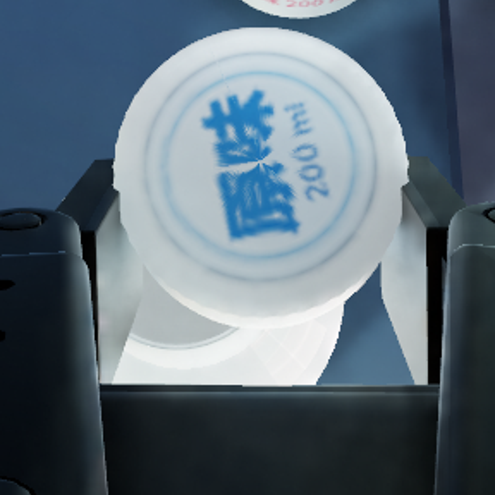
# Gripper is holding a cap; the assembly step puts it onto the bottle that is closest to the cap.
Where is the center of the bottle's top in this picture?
x=179, y=241
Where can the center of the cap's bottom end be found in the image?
x=260, y=187
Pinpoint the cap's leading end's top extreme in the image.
x=259, y=61
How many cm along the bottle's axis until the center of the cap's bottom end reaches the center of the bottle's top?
Can't tell exactly from nearly end-on: about 0.60 to 2.20 cm. A look from the side would help.
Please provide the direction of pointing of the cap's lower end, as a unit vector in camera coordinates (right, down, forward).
[0.02, 0.38, 0.93]
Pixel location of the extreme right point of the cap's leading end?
x=395, y=187
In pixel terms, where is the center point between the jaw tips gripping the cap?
x=261, y=221
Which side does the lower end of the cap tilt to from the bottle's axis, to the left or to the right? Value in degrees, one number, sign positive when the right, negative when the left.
0.8
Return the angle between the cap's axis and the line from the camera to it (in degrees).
11.8
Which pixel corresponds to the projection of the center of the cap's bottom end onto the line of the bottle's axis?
x=175, y=231
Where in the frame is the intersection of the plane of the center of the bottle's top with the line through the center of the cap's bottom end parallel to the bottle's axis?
x=260, y=200
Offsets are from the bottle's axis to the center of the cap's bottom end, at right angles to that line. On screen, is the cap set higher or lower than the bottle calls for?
higher
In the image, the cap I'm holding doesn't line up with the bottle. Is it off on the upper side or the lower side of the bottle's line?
upper
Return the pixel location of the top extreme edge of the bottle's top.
x=182, y=136
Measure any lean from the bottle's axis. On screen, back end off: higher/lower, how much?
Lower, 1.7°
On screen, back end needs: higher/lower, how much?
Higher, 1.7°
